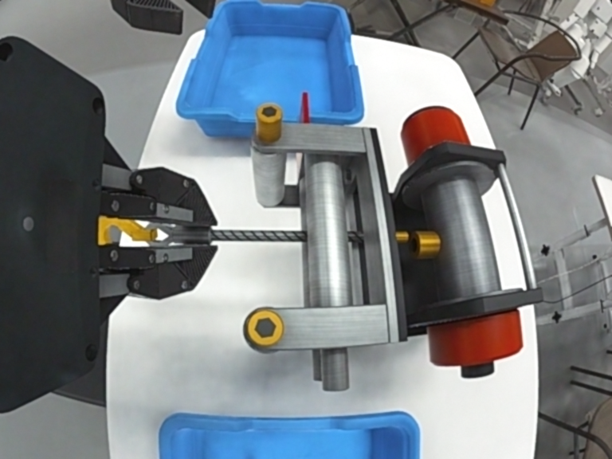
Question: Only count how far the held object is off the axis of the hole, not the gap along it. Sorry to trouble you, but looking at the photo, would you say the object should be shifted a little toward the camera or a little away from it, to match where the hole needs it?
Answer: toward

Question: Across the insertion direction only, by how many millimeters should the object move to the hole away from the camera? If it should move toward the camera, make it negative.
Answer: -4 mm

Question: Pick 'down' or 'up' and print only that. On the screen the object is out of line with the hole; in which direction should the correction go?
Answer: down

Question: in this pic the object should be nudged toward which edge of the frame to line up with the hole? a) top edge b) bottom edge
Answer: b
